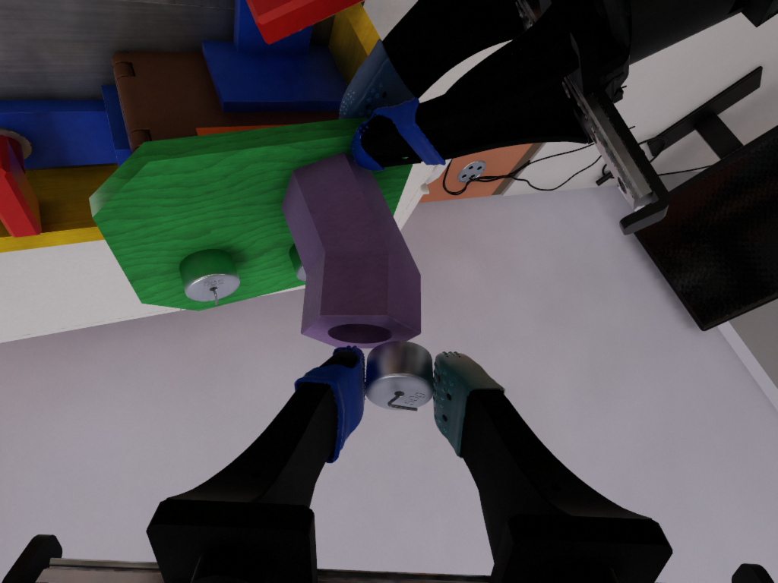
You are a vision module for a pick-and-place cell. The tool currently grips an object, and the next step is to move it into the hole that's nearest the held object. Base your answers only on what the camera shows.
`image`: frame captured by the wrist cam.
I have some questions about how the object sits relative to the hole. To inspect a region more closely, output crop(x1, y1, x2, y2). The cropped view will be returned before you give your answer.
crop(280, 220, 520, 460)
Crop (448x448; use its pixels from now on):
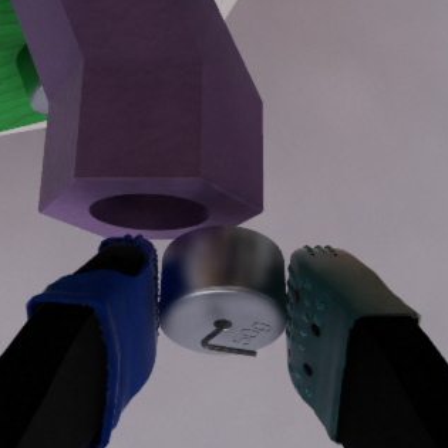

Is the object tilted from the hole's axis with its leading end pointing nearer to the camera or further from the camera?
further

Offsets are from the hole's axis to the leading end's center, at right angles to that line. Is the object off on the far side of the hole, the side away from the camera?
No

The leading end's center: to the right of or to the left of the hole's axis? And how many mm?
15.3 mm right

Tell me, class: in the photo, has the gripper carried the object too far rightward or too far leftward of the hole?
It has carried it too far rightward.
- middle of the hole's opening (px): (149, 213)
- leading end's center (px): (223, 260)
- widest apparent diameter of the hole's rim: 122 px
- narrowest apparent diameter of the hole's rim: 37 px
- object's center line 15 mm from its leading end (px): (222, 325)
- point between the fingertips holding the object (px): (223, 264)
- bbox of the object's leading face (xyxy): [162, 223, 284, 294]
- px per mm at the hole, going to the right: 4.8
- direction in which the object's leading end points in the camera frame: [0.02, -0.72, 0.69]
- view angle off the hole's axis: 73°
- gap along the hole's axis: 10.4 mm
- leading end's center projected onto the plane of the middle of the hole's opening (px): (223, 211)
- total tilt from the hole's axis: 21°
